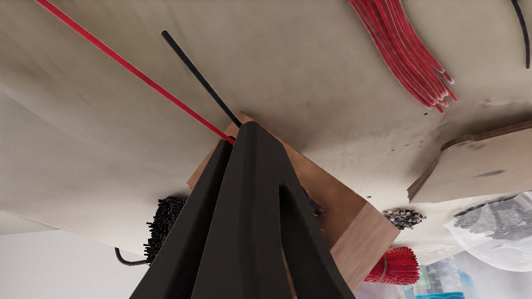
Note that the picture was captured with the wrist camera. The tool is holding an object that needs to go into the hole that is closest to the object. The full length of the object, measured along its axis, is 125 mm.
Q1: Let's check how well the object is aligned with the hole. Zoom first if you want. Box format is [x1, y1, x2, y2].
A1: [260, 150, 380, 270]
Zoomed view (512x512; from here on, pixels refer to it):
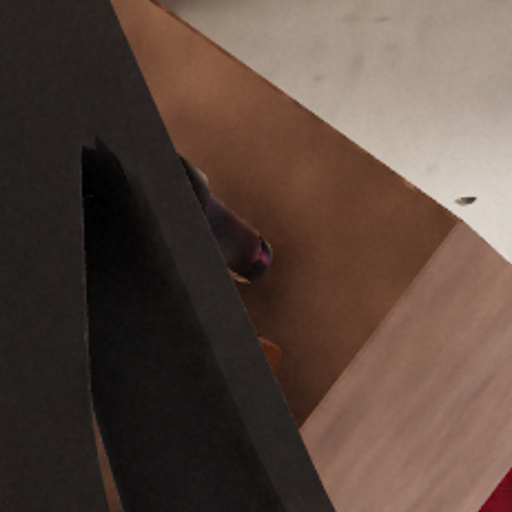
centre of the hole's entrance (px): (237, 370)
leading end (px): (254, 262)
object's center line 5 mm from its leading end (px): (222, 236)
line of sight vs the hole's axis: 24 degrees
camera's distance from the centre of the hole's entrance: 11.2 cm
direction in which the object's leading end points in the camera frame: [0.57, 0.50, 0.65]
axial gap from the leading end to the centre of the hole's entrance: 1.5 mm
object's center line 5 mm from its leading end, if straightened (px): (228, 247)
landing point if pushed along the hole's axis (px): (261, 266)
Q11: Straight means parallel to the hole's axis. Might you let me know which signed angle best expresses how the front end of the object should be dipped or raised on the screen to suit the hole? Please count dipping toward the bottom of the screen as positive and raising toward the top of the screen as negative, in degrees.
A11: -6°
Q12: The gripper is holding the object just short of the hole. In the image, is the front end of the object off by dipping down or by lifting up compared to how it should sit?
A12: down
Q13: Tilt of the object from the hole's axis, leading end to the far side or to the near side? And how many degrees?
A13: 10 degrees to the near side
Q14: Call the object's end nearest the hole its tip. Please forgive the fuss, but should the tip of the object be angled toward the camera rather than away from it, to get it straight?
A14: No
